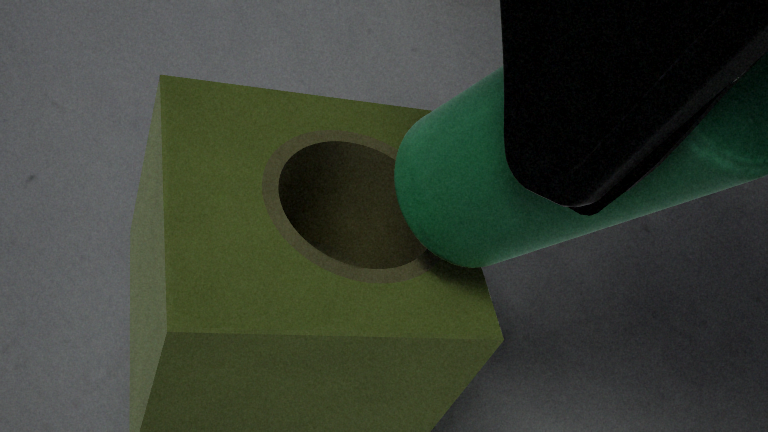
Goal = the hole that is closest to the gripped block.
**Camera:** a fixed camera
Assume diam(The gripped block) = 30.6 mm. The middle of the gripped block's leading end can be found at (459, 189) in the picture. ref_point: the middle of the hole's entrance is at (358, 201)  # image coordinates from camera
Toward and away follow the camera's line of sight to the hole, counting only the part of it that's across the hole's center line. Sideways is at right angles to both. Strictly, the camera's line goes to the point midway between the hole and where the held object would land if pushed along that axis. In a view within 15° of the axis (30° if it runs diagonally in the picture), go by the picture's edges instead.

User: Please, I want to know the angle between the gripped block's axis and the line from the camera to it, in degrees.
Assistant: 38 degrees
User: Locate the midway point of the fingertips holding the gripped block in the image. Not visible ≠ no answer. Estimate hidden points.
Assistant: (684, 186)
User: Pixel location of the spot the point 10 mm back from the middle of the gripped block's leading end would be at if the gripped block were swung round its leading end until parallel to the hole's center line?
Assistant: (481, 153)
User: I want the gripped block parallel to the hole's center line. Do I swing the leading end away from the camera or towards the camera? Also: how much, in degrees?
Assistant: towards, 18 degrees
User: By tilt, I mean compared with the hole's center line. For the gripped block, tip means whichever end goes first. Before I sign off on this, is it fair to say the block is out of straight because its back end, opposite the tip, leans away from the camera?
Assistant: No
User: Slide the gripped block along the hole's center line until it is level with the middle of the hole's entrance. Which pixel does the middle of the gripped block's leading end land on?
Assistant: (432, 235)
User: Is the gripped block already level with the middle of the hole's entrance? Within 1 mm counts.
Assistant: no
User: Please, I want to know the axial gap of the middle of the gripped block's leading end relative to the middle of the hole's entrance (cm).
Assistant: 1.39 cm
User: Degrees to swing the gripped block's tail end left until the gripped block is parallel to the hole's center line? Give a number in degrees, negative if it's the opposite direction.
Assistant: 19
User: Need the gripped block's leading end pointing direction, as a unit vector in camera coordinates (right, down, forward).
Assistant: [-0.49, 0.24, 0.84]
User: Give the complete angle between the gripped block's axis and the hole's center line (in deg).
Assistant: 26 degrees
